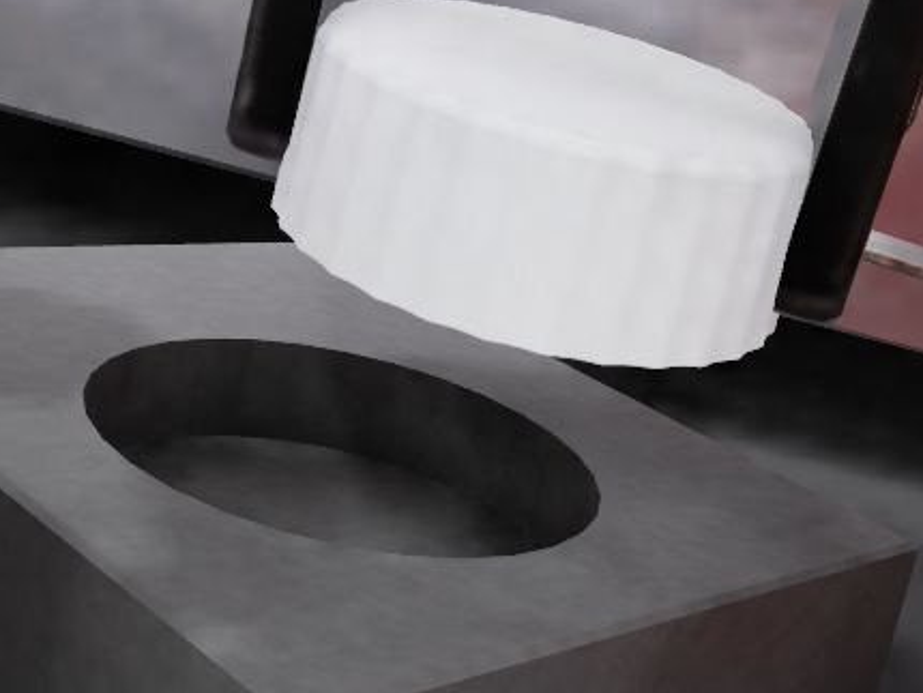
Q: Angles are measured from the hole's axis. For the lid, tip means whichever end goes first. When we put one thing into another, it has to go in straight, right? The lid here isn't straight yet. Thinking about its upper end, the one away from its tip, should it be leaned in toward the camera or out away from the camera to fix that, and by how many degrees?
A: Out away from the camera, 5.4 degrees.
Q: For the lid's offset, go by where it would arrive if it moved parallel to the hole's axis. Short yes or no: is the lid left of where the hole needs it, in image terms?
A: No
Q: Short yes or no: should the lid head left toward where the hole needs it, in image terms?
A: Yes
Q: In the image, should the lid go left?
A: Yes
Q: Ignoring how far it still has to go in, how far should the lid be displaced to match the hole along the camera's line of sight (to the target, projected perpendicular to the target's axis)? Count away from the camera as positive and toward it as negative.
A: -3.4 mm
